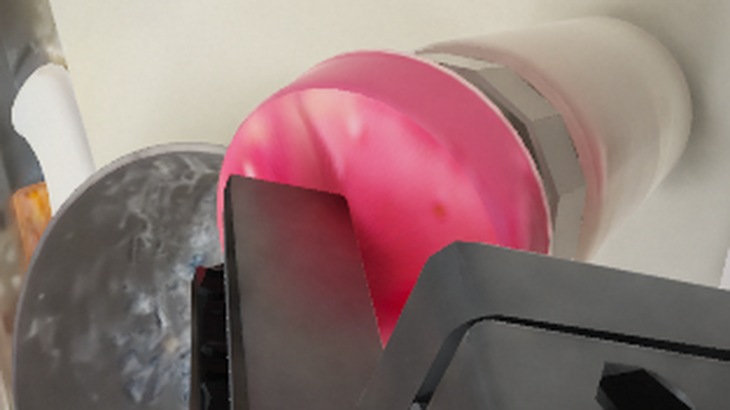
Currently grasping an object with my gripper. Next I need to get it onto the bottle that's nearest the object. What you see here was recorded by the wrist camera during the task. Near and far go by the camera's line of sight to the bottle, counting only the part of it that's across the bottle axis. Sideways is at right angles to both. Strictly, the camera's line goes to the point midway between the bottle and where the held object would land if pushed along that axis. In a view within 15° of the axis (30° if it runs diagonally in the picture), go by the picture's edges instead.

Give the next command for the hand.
Swing the object's rear end 10° toward the top of the picture and 9° nearer to the camera, pivoting on its leading end. Move the object 0.6 mm nearer to the camera. Then guide it straight on.
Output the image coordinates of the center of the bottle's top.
(419, 198)
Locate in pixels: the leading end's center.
(396, 207)
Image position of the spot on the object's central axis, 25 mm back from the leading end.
(321, 260)
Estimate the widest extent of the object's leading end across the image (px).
338
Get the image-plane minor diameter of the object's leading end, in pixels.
261
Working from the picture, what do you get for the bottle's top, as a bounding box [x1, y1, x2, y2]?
[299, 57, 555, 339]
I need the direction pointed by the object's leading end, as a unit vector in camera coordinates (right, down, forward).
[0.58, -0.20, 0.79]
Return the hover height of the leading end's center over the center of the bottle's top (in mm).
9.3
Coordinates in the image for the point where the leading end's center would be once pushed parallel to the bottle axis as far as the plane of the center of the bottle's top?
(417, 200)
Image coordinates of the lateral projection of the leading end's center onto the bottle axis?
(398, 205)
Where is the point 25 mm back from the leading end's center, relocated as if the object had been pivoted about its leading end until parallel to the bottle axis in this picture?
(330, 230)
